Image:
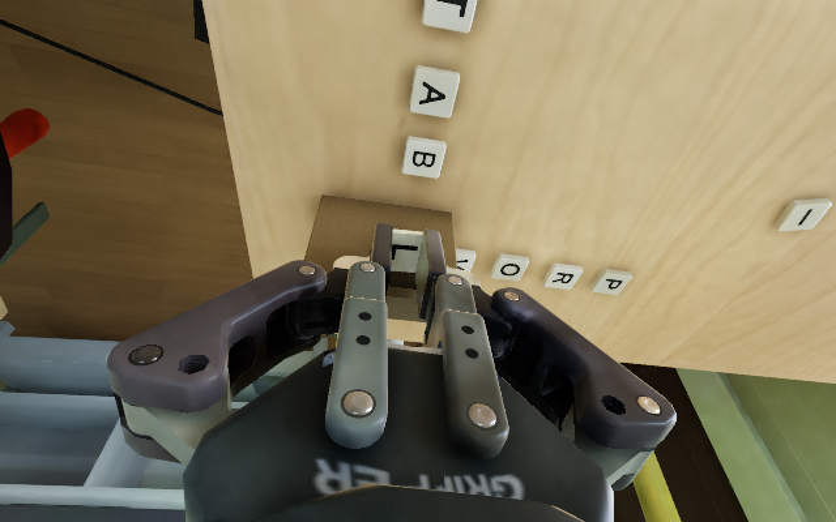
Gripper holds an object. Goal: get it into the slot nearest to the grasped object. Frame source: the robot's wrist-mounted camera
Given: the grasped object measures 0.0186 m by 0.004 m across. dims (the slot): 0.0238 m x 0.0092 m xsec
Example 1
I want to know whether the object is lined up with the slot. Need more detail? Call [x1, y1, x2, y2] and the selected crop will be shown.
[340, 190, 480, 330]
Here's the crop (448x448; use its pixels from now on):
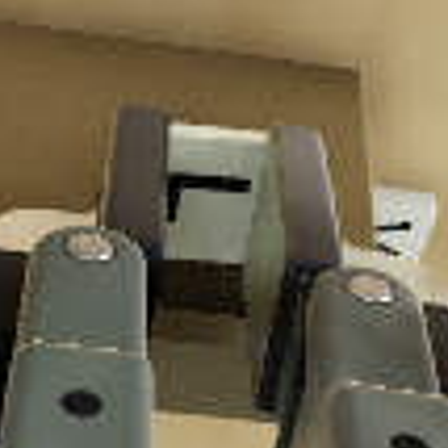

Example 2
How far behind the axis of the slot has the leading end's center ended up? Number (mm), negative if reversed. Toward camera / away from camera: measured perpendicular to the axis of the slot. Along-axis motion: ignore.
3.5

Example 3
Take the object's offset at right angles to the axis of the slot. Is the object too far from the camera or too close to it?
Too far from the camera, by 3.5 mm.

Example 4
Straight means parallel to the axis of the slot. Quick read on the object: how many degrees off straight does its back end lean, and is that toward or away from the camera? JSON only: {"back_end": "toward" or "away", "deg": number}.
{"back_end": "away", "deg": 20}

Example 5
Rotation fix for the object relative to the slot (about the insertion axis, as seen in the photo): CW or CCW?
CW

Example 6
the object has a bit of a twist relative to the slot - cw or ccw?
ccw
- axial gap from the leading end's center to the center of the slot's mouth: 1.9 mm

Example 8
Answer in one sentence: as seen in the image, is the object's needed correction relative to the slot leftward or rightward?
Its needed correction is rightward.

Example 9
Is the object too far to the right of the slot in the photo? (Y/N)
N

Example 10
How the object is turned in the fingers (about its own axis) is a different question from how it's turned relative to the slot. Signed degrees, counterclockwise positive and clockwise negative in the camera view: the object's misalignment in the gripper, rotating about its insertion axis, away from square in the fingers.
8°
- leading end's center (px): (192, 255)
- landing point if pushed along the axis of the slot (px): (191, 264)
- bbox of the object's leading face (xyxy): [125, 243, 260, 266]
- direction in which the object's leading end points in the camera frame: [-0.18, 0.89, 0.42]
